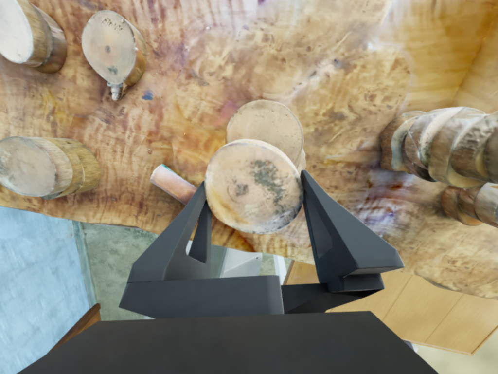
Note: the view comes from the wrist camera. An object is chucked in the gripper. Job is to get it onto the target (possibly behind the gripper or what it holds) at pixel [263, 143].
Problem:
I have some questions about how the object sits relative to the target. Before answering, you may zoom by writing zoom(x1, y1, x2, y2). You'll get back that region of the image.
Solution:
zoom(140, 30, 410, 300)
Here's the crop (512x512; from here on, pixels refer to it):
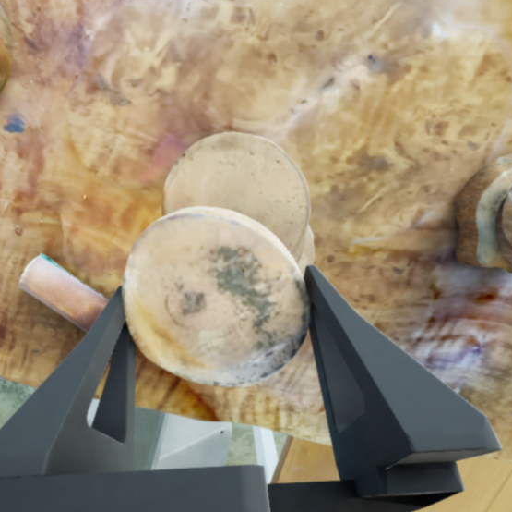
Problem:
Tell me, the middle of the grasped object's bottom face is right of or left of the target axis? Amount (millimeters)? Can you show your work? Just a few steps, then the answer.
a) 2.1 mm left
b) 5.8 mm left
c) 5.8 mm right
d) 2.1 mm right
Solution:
Leading end at (220, 288), target at (233, 215)
Gap along the axis ≈ 18.3 mm
Pushed straight on, it lands at (220, 278)
Its miss has a component of 11.7 px left
Scale that way ≈ 2.01 px/mm
Offset = 11.7 / 2.01 = 5.8 mm
So: b
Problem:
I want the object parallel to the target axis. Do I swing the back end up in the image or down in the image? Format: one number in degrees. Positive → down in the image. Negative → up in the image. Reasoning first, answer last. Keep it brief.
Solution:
Leading end at (220, 288)
10 mm back along its center line: (220, 295)
If it were straight, that would be at (220, 294)
The difference has a component of 1.1 px down in the image
At about 2.23 px/mm, that's 1.1 / 2.23 = 0.5 mm
Its back end leans asin(0.5 / 10) = 3° that way, so its leading end points up in the image
So: -3
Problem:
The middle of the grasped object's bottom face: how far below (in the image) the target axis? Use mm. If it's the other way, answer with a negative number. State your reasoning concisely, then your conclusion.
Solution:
Leading end at (220, 288), target at (233, 215)
Gap along the axis ≈ 18.3 mm
Pushed straight on, it lands at (220, 278)
Its miss has a component of 63.3 px down in the image
Scale that way ≈ 2.01 px/mm
Offset = 63.3 / 2.01 = 31.5 mm
So: 31.5
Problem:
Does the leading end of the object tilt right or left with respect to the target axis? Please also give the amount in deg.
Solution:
left, 1°
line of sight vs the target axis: 4°
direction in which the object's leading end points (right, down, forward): [0.03, -0.35, 0.94]
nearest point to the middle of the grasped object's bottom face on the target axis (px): (234, 217)
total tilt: 3°
